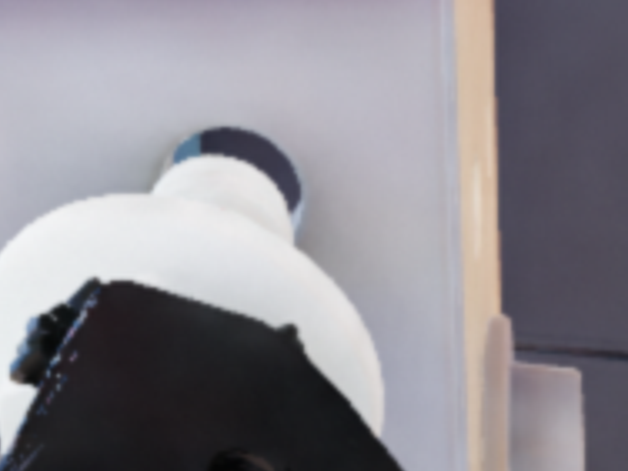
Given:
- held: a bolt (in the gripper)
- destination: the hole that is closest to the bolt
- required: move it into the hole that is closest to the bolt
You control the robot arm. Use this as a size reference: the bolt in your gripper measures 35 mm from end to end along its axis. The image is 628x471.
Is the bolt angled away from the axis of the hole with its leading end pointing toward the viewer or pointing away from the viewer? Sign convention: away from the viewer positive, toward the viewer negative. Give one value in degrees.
-14
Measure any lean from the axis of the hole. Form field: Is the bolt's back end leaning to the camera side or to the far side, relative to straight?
The back end leans 14° to the far side.
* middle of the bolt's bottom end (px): [224, 206]
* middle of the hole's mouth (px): [228, 198]
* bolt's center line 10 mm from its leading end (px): [203, 264]
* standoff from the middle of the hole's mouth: 3.0 mm
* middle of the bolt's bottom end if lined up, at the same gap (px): [224, 208]
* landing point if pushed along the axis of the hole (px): [228, 196]
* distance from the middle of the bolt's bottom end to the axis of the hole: 0.3 mm
